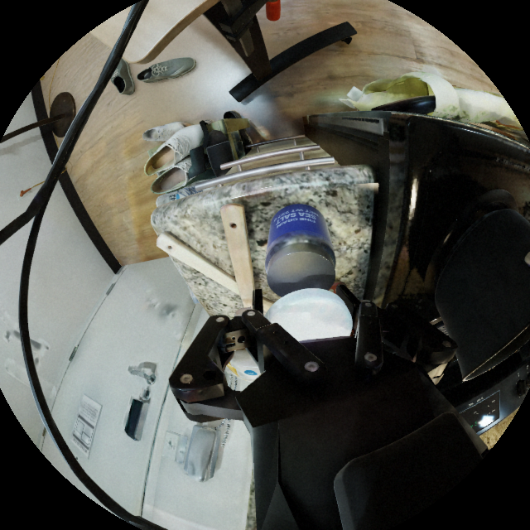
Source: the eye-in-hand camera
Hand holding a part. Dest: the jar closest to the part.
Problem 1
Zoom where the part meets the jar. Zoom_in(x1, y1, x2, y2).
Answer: zoom_in(200, 220, 380, 400)
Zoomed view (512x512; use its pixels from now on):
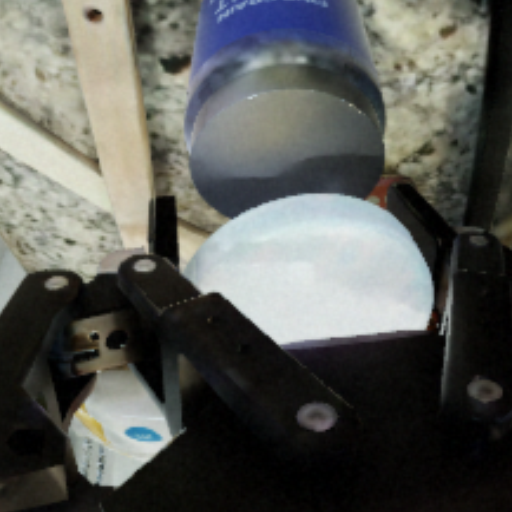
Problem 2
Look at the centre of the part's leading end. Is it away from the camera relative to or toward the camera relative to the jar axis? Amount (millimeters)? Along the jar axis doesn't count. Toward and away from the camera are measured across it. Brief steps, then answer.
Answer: Leading end at [301, 302], jar at [288, 169]
Gap along the axis ≈ 39.7 mm
Pushed straight on, it lands at [294, 190]
Its miss has a component of 21.3 px away from the camera
Scale that way ≈ 2.31 px/mm
Offset = 21.3 / 2.31 = 9.2 mm
=> 9.2 mm away
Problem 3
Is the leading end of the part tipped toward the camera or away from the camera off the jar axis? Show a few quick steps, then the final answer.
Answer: Leading end at [301, 302]
10 mm back along its center line: [308, 328]
If it were straight, that would be at [302, 336]
The difference has a component of 5.4 px toward the camera
At about 1.88 px/mm, that's 5.4 / 1.88 = 2.9 mm
Its back end leans asin(2.9 / 10) = 17° that way, so its leading end points away from the camera
=> away
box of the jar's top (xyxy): [189, 90, 386, 231]
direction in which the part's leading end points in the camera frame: [-0.03, -0.40, 0.92]
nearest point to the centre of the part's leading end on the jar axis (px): [294, 283]
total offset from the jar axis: 9.3 mm
